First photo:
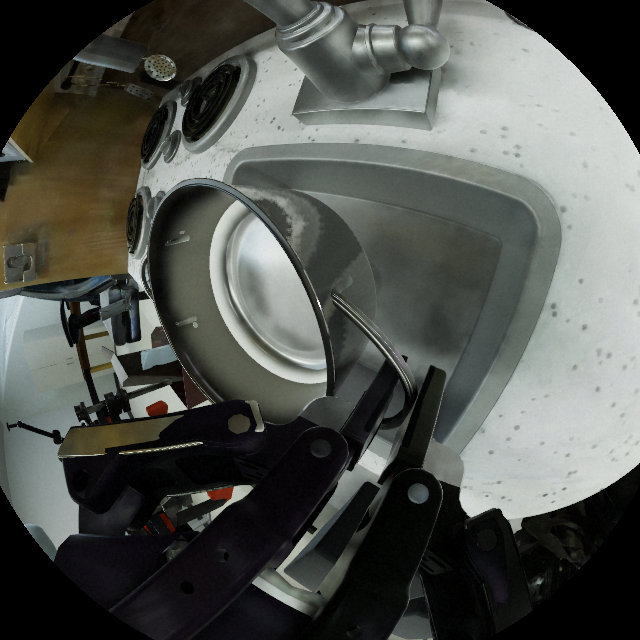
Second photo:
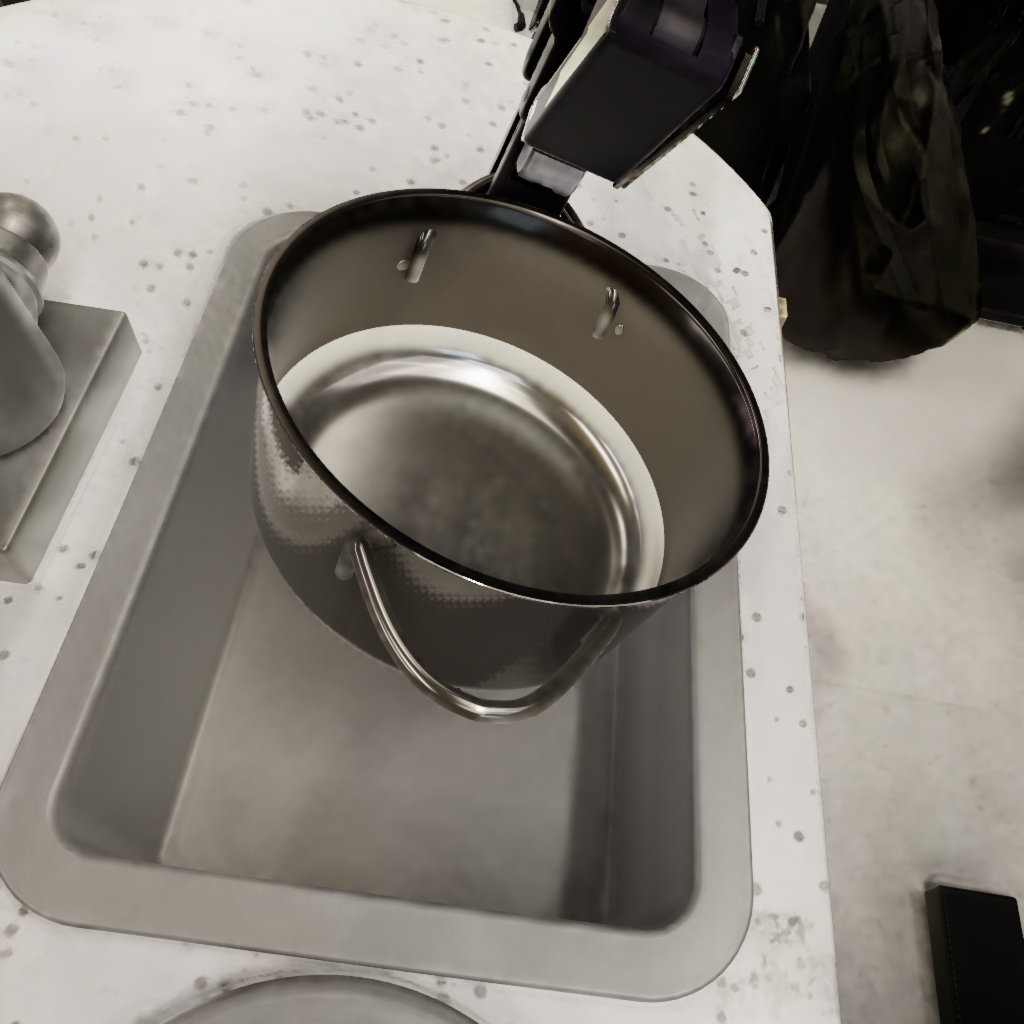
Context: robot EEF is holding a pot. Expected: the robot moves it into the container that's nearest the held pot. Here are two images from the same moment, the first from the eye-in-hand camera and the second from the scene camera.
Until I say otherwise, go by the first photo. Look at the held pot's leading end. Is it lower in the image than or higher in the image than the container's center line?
lower
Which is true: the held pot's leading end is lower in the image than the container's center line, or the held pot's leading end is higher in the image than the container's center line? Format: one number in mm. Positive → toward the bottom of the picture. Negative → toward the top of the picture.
+1.4
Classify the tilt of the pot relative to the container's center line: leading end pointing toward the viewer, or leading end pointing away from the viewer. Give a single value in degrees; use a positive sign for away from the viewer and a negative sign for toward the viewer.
-1
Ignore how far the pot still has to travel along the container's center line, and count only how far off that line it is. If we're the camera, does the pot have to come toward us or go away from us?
toward us
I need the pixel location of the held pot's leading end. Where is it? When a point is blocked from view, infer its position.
(288, 287)
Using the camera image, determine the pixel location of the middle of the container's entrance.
(316, 282)
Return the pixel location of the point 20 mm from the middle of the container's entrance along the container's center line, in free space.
(296, 284)
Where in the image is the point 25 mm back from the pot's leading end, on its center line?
(259, 301)
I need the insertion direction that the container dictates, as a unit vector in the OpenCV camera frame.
[0.55, -0.16, 0.82]
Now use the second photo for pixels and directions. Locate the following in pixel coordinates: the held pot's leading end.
(456, 511)
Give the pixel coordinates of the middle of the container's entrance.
(440, 506)
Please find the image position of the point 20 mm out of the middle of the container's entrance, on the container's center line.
(443, 468)
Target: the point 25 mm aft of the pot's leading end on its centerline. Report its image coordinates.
(483, 459)
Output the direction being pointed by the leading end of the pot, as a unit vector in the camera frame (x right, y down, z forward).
[-0.34, 0.56, 0.75]
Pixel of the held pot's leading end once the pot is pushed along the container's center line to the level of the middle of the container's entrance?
(453, 536)
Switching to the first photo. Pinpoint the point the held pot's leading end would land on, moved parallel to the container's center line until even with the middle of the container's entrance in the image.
(301, 286)
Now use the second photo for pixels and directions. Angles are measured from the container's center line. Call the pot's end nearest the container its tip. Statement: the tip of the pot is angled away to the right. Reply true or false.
false
